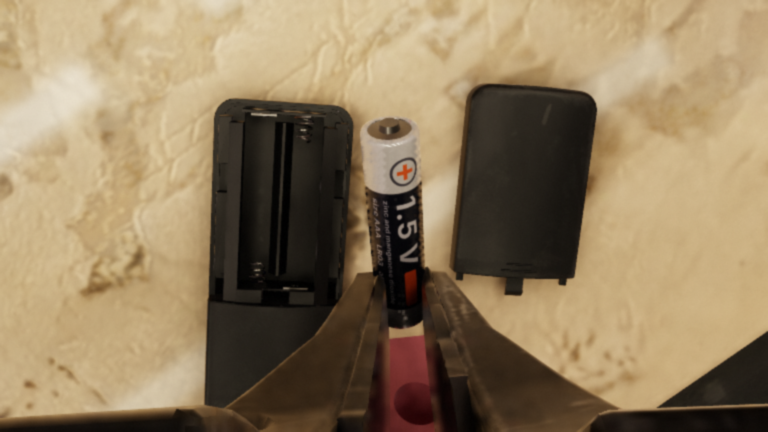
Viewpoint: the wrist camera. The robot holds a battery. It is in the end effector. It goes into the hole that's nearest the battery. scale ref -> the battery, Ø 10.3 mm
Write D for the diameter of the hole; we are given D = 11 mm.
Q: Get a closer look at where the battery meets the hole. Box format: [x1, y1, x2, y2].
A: [220, 32, 620, 432]
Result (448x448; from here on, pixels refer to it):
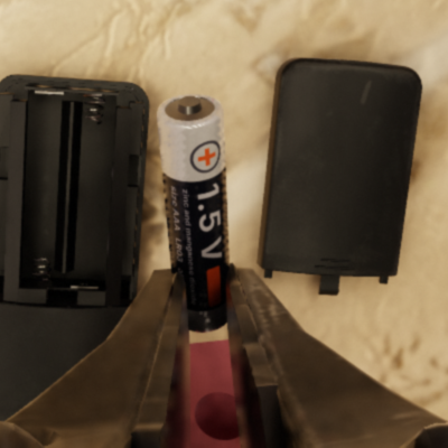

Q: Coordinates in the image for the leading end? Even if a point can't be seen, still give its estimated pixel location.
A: (203, 314)

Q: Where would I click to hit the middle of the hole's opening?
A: (221, 415)

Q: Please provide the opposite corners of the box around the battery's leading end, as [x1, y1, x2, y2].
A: [175, 295, 231, 333]

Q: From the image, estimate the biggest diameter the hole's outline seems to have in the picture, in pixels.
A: 56

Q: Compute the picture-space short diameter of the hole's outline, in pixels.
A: 46

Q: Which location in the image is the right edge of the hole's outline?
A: (248, 423)

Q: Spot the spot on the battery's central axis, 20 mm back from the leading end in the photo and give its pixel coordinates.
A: (197, 227)

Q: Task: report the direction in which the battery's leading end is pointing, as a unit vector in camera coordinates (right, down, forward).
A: [0.06, 0.81, 0.58]

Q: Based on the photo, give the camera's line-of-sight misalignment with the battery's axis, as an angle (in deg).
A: 47

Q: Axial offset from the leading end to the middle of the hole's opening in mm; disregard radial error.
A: 24 mm

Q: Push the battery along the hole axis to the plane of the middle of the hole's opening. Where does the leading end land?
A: (185, 389)

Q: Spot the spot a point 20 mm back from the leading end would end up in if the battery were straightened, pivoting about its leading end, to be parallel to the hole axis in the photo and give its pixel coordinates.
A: (221, 237)

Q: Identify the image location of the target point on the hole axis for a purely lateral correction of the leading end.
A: (244, 341)

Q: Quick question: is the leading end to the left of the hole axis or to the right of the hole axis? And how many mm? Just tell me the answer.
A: 8 mm left

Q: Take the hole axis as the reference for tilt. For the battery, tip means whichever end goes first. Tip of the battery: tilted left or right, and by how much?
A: Right by 13°

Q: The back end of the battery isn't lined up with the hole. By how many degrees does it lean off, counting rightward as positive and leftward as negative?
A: -13°

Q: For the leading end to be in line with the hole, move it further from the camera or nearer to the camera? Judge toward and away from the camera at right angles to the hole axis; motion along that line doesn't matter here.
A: Nearer

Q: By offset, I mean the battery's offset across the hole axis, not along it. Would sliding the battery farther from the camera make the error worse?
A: Yes
